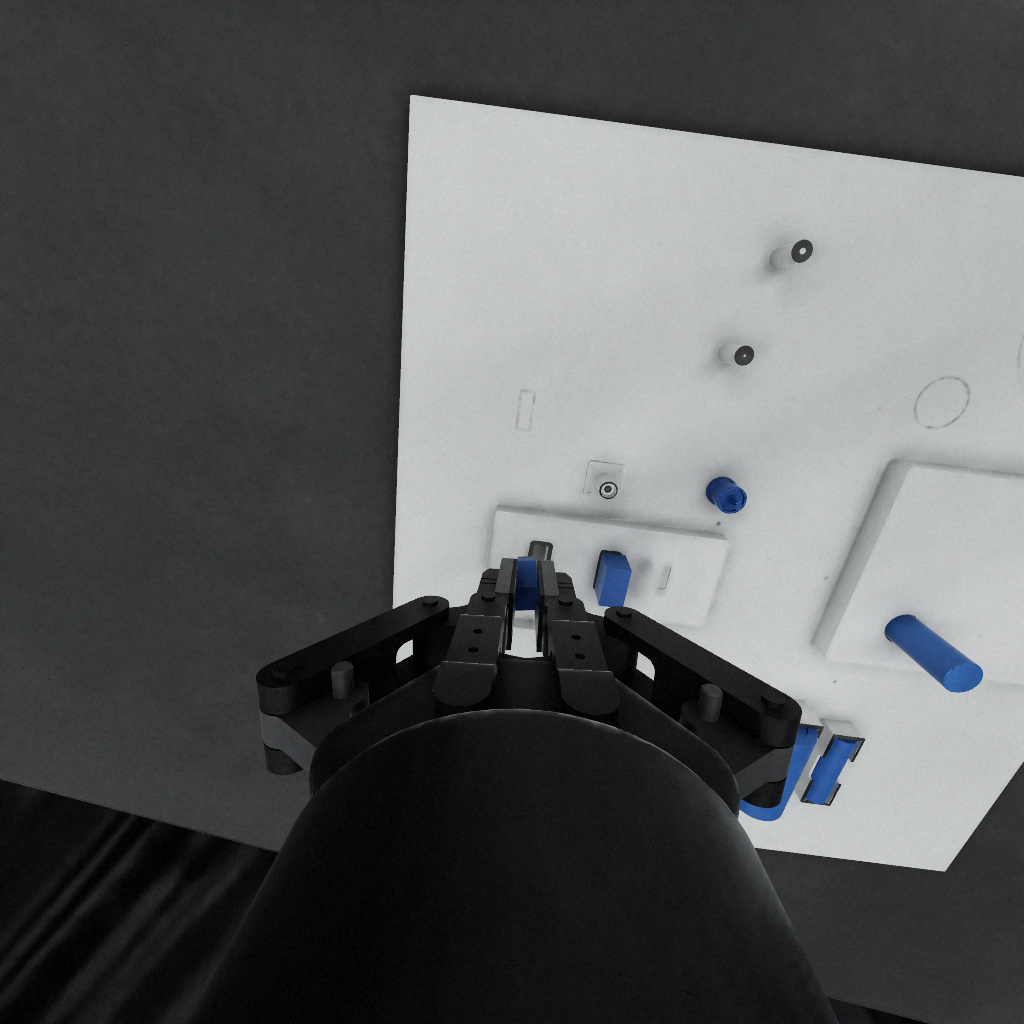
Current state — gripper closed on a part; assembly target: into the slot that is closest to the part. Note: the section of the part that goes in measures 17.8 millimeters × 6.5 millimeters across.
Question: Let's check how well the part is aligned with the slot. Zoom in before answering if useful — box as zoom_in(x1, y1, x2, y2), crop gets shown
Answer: zoom_in(430, 470, 580, 620)
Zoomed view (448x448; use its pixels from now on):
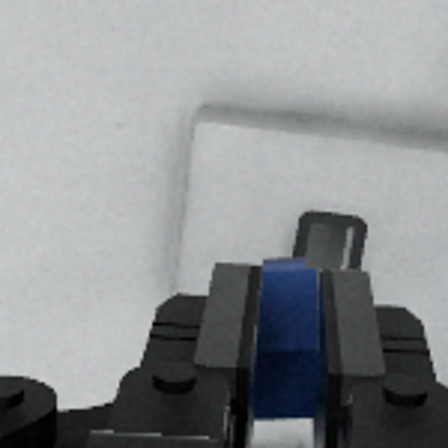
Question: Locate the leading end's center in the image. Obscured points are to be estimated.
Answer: (287, 314)
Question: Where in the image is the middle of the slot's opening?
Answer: (324, 276)
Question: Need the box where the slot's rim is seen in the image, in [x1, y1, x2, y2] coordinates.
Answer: [294, 222, 355, 328]
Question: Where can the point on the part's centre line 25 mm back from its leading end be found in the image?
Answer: (286, 380)
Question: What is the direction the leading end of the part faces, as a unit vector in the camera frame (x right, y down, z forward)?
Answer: [0.03, -0.22, 0.98]
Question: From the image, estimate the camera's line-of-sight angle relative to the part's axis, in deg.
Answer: 20°
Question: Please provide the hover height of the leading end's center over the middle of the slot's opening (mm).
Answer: 27 mm
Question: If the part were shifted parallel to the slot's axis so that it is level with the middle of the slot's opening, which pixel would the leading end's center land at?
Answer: (289, 234)
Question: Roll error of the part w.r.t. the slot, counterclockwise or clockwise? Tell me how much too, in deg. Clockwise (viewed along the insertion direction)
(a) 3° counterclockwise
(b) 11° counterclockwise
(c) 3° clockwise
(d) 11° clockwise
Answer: b
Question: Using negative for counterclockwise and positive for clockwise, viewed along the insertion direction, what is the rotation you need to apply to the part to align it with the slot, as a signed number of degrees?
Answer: +11°
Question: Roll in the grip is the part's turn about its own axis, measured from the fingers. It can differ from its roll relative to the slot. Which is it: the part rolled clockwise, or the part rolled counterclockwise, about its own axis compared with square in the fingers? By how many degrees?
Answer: counterclockwise, 6°
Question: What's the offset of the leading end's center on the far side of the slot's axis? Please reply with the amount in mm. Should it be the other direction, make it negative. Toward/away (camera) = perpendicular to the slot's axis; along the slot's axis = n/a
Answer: -8
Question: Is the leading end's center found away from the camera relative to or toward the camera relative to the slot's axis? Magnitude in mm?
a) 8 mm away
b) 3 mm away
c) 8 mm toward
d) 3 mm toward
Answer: c
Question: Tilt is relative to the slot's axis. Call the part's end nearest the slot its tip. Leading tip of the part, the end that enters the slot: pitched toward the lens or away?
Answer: Away
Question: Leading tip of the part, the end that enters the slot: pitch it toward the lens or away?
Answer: Toward the lens
